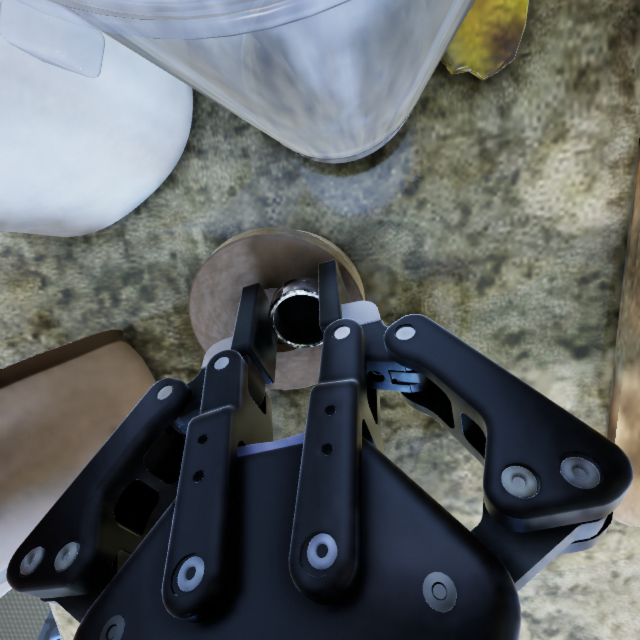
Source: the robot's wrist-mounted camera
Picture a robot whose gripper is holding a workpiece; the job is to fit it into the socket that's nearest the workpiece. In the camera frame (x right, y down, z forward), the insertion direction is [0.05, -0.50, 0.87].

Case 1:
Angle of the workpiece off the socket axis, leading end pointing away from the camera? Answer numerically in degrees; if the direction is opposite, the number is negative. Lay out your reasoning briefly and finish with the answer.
If it were straight, the workpiece would be seen about 28° from end-on
It's seen about 30° from end-on
Its tail end leans 30 - 28 = 2° away from the camera, so its leading end points toward the camera
Answer: -2
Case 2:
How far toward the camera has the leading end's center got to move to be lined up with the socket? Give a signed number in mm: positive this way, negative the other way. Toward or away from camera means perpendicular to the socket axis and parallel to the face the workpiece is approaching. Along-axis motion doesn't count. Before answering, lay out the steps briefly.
Leading end at (304, 306), socket at (276, 321)
Gap along the axis ≈ 2.7 mm
Pushed straight in, it lands at (304, 304)
Its miss has a component of 24.0 px toward the camera
Scale that way ≈ 1.96 px/mm
Offset = 24.0 / 1.96 = 12.2 mm
Answer: -12.2
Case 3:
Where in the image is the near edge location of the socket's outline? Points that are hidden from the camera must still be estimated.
(284, 289)
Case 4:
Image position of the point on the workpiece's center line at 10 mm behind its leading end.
(302, 319)
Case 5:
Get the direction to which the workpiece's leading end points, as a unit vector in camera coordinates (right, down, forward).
[0.01, -0.54, 0.84]
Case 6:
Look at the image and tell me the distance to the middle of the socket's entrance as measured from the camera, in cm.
16.5 cm
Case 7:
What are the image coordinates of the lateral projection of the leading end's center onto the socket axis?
(275, 324)
